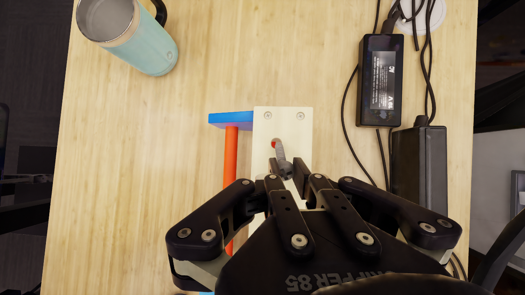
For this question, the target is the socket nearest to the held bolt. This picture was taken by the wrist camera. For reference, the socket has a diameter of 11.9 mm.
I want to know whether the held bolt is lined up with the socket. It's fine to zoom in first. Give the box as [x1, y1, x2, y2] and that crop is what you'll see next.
[210, 100, 310, 200]
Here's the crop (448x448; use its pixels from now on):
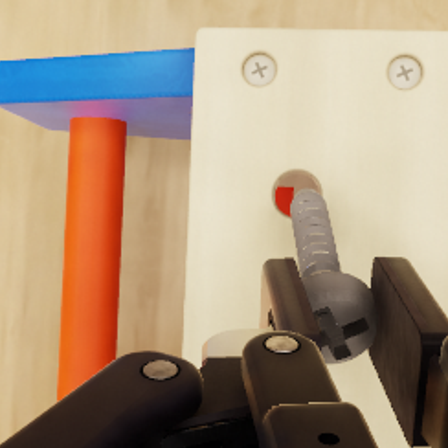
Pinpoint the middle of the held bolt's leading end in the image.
(306, 197)
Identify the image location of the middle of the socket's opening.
(296, 194)
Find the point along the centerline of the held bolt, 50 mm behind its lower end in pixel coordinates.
(332, 334)
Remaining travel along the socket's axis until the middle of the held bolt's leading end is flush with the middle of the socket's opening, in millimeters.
Unclear when looking along the axis: probably 0 to 21 mm. A look from the side would settle it.
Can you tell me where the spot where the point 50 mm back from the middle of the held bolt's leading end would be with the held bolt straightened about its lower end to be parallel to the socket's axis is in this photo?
(304, 180)
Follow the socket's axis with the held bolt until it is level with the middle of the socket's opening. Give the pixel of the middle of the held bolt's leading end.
(306, 199)
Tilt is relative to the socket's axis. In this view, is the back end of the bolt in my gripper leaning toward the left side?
No
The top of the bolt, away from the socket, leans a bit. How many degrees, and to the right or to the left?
6° to the right
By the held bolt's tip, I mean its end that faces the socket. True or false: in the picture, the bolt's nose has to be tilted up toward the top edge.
False
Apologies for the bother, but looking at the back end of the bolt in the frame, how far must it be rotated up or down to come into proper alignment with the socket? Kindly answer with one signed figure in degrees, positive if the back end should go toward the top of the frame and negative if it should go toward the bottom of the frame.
+37°
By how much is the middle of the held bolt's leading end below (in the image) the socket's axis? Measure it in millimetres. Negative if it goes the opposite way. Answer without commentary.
1.3
